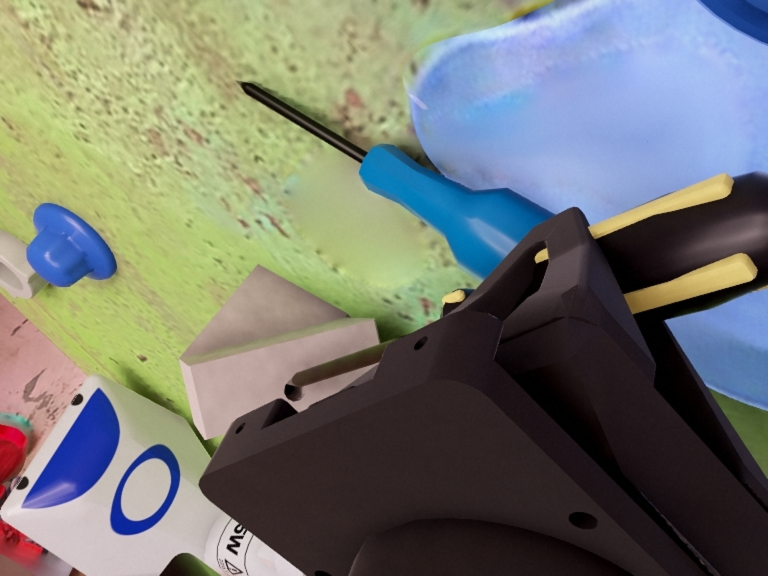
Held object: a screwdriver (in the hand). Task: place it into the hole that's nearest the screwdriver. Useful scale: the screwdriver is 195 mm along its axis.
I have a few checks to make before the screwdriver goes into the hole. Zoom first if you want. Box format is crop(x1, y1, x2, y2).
crop(200, 310, 310, 420)
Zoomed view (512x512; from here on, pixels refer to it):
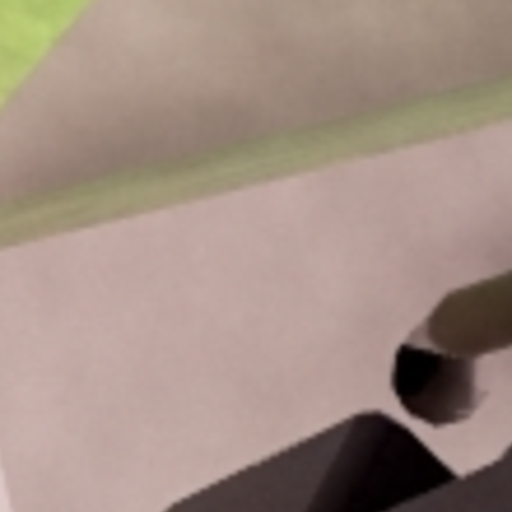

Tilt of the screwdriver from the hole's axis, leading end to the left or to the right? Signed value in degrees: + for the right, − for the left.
-19

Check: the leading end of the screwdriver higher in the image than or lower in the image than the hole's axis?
higher

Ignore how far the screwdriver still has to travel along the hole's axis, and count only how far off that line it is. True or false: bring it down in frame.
True

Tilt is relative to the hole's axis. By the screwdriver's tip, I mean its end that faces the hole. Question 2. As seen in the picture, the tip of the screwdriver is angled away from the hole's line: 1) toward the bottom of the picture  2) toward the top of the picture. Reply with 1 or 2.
1

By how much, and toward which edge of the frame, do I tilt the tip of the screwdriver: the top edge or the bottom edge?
14° toward the top edge

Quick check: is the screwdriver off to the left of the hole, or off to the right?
It's off to the left.

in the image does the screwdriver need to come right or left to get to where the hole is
right

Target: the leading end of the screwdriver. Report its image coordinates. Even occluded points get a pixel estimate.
(402, 344)

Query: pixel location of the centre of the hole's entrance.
(442, 373)

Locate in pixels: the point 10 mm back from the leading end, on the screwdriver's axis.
(467, 323)

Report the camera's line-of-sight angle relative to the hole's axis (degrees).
14°

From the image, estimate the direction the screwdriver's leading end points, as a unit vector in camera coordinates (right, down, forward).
[-0.62, 0.26, 0.74]

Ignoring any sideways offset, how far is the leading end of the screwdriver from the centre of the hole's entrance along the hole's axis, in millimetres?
Hard to tell when looking along the axis: probably 0 to 26 mm. A look from the side would settle it.

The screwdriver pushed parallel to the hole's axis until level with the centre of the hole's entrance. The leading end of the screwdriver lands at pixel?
(388, 337)

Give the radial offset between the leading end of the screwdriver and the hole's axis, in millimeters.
6 mm
